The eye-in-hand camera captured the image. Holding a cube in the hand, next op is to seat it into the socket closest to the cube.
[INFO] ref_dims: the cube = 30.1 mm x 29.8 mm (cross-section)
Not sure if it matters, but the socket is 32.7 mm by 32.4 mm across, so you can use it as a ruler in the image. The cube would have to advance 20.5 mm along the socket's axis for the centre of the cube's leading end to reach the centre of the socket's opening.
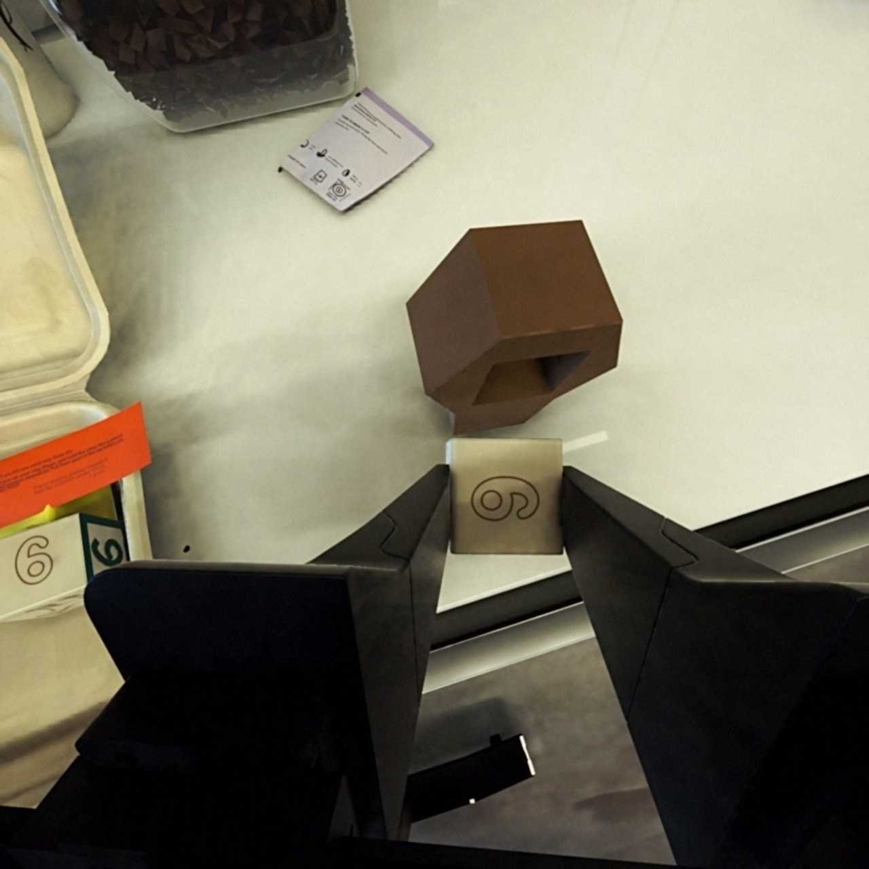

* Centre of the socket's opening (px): (526, 380)
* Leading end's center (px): (497, 441)
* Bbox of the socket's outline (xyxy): [471, 349, 593, 406]
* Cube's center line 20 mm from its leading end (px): (497, 507)
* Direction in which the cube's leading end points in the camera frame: [0.01, -1.00, 0.07]
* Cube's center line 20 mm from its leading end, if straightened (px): (514, 506)
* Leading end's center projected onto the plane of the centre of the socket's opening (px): (481, 380)
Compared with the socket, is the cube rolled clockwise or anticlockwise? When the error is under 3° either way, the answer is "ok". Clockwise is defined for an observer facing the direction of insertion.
Anticlockwise
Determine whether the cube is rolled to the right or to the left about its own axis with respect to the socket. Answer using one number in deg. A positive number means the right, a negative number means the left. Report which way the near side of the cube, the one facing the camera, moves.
-6
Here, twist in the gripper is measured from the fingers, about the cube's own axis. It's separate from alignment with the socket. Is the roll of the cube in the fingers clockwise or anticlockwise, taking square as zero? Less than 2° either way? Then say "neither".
Clockwise
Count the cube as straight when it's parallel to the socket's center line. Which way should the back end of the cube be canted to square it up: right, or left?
It should be canted right.
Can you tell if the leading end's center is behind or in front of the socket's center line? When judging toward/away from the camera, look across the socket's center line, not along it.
In front
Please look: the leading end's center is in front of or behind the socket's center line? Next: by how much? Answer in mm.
12.1 mm in front
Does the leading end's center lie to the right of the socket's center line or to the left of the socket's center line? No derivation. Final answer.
Left
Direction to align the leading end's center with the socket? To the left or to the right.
Right
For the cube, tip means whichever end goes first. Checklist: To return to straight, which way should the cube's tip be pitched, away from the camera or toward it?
The tip should be pitched 9° away from the camera.
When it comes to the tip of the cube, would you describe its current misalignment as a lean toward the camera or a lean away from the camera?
Toward
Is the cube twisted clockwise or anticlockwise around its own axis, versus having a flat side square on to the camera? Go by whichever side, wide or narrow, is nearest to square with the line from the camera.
Clockwise
